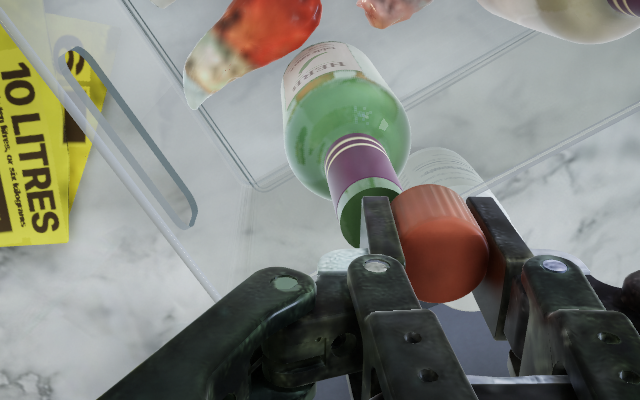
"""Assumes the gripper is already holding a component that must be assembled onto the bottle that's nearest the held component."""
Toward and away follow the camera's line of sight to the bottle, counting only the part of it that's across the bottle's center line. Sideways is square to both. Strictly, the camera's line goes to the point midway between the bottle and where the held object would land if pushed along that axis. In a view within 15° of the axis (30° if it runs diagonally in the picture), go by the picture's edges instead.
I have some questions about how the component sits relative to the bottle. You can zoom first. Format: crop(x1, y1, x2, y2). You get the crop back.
crop(270, 80, 520, 330)
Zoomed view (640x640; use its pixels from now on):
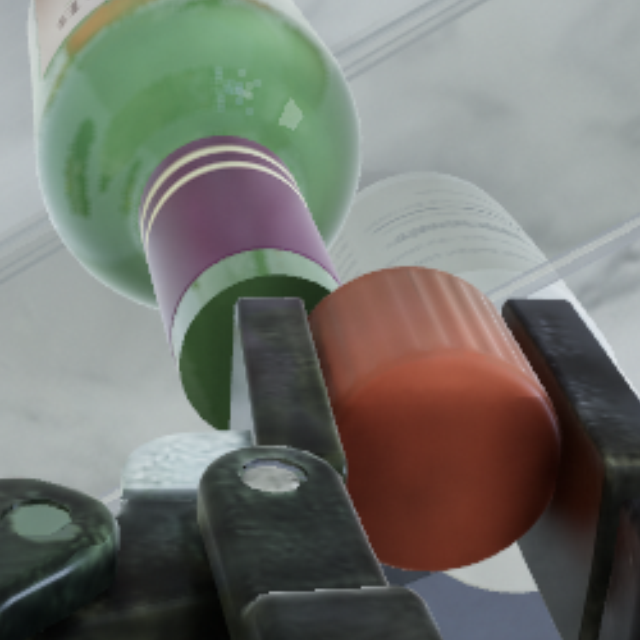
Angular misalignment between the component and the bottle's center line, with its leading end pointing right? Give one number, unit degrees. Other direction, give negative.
3
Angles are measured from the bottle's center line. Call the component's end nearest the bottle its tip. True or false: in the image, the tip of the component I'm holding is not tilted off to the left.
True
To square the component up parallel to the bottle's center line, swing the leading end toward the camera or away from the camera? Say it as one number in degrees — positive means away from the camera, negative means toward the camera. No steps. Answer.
-2
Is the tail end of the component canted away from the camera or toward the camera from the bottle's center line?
toward
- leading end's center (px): (399, 370)
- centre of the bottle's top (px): (271, 360)
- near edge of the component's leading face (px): (360, 274)
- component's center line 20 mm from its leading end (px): (435, 460)
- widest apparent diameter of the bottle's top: 188 px
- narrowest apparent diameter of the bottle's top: 166 px
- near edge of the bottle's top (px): (236, 282)
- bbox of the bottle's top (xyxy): [178, 274, 363, 443]
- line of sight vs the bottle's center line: 27 deg
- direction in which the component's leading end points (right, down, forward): [-0.01, -0.39, 0.92]
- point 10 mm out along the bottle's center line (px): (285, 401)
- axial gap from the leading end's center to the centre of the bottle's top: 8.2 mm
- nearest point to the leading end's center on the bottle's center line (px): (282, 393)
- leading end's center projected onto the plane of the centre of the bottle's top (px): (383, 338)
